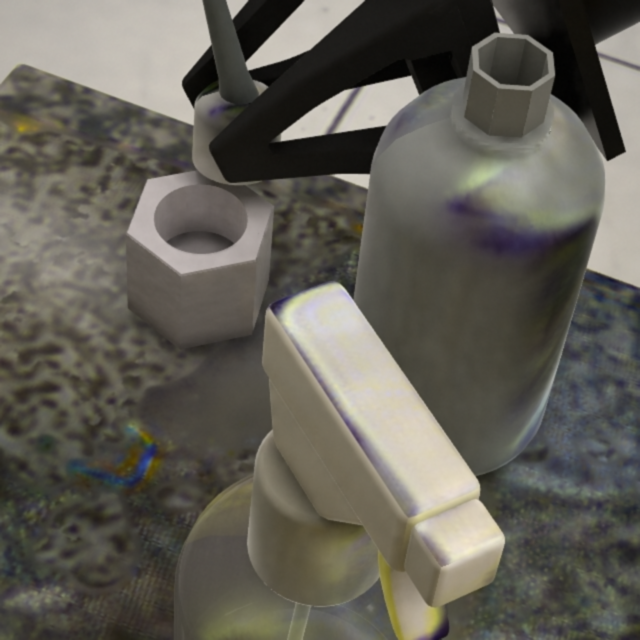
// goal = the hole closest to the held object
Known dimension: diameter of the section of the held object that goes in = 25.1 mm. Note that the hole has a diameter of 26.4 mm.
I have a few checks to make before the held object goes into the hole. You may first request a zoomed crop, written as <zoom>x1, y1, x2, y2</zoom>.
<zoom>80, 0, 430, 350</zoom>
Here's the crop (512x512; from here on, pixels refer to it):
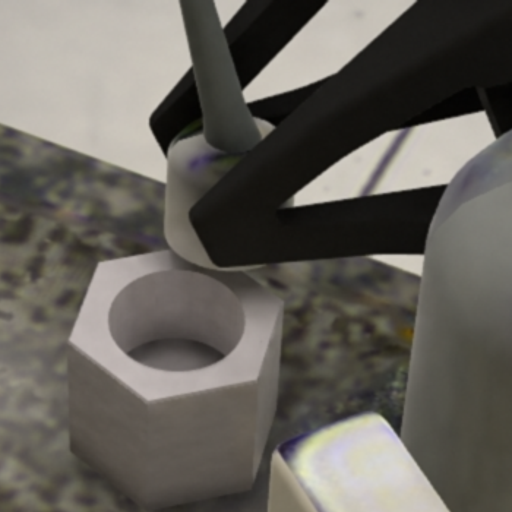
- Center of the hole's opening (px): (176, 319)
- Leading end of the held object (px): (227, 232)
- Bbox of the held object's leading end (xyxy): [164, 194, 290, 270]
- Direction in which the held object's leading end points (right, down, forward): [-0.09, 0.74, 0.66]
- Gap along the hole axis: 3.3 mm
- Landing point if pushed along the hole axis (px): (227, 243)
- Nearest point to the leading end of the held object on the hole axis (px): (177, 308)
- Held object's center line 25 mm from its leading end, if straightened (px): (231, 139)
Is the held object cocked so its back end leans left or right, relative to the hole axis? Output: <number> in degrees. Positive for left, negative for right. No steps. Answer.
-1
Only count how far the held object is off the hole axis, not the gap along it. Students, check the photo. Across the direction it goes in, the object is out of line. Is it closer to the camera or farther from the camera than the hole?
Farther
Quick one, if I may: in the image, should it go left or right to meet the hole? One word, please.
left
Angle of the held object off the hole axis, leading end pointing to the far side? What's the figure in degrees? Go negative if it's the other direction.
-9
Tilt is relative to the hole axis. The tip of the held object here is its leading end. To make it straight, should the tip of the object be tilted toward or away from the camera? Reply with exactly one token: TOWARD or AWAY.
AWAY
